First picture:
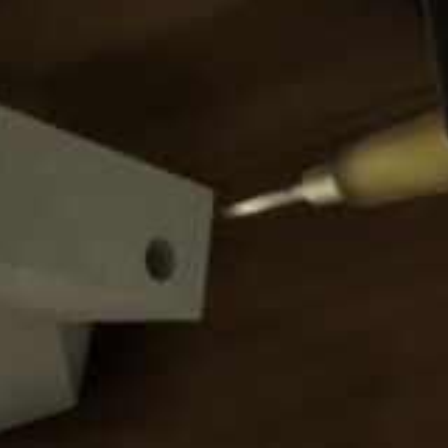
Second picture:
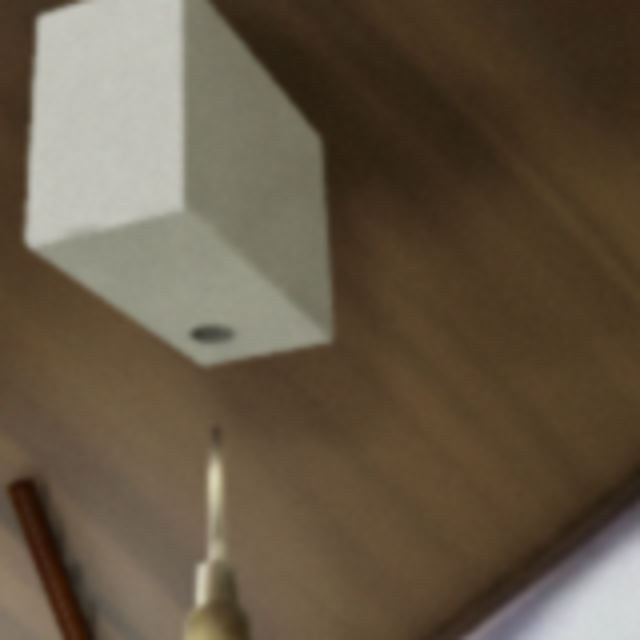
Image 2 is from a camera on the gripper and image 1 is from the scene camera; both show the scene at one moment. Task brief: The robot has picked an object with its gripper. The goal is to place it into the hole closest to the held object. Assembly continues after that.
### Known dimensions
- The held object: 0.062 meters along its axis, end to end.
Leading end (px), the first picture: x=212, y=217
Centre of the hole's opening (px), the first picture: x=160, y=260
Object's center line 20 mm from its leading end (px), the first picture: x=339, y=180
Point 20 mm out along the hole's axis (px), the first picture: x=289, y=251
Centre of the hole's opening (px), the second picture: x=213, y=334
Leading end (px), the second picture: x=215, y=424
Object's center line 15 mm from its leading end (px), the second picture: x=217, y=553
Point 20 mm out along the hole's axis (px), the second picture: x=217, y=501
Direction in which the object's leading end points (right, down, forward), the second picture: [-0.03, -0.85, 0.52]
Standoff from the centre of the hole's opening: 13 mm
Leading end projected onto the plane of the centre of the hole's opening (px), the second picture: x=213, y=312
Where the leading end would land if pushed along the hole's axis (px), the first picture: x=129, y=225

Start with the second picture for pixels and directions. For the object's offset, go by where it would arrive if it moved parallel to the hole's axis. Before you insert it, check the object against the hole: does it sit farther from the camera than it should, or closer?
Closer

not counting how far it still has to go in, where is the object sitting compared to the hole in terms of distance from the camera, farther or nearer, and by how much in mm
nearer, 7 mm

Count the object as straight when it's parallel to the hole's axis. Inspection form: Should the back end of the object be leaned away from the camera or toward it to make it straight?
The back end should be leaned 11° away from the camera.

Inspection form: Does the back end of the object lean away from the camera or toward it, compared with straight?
The back end leans 11° toward the camera.

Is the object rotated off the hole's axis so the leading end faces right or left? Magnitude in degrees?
0°

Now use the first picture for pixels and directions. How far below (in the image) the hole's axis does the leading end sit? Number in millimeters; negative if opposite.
-5

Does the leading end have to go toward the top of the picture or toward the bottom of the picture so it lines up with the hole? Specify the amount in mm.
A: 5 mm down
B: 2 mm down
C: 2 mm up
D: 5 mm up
A
